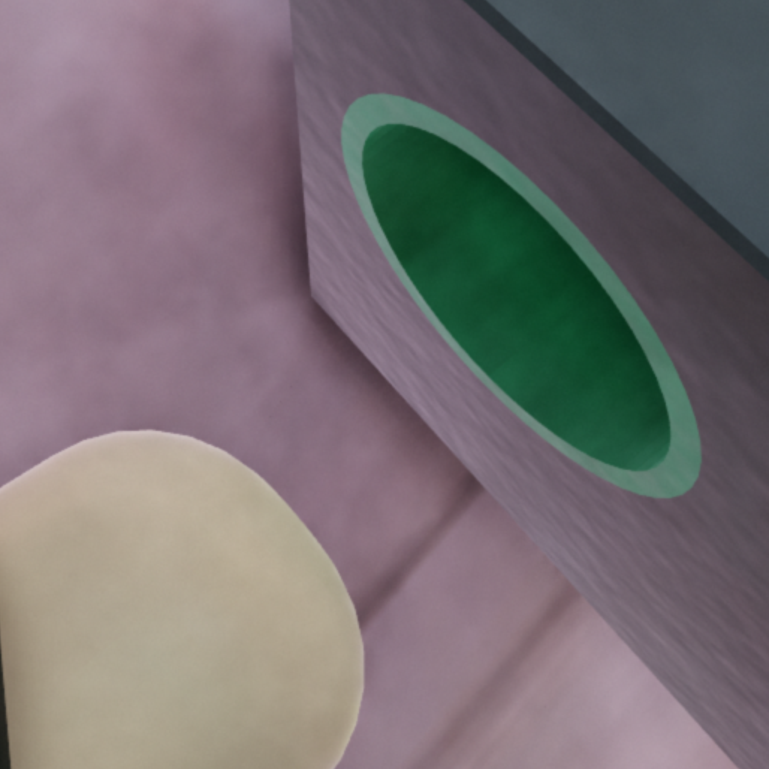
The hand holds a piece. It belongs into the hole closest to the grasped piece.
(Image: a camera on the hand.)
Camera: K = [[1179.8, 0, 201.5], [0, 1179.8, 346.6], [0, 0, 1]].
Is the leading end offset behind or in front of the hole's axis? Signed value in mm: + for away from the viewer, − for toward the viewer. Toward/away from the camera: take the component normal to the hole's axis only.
2
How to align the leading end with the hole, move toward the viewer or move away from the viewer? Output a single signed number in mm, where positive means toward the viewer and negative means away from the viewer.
2
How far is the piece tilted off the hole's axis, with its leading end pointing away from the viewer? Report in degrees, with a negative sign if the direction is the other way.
1.1
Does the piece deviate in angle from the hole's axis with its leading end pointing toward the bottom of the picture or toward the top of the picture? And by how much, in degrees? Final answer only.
up, 1.1 degrees
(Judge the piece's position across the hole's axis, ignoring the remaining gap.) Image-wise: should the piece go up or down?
Up
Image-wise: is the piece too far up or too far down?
Too far down
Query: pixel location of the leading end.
(295, 521)
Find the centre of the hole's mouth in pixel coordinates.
(502, 301)
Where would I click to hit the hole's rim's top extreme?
(364, 141)
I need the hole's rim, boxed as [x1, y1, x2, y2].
[362, 123, 669, 471]
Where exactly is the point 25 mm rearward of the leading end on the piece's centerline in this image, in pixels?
(42, 736)
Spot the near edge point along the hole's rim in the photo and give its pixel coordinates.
(567, 243)
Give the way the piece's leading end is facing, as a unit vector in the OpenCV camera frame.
[0.77, -0.62, 0.14]
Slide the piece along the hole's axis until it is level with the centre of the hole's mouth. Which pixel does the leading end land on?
(523, 337)
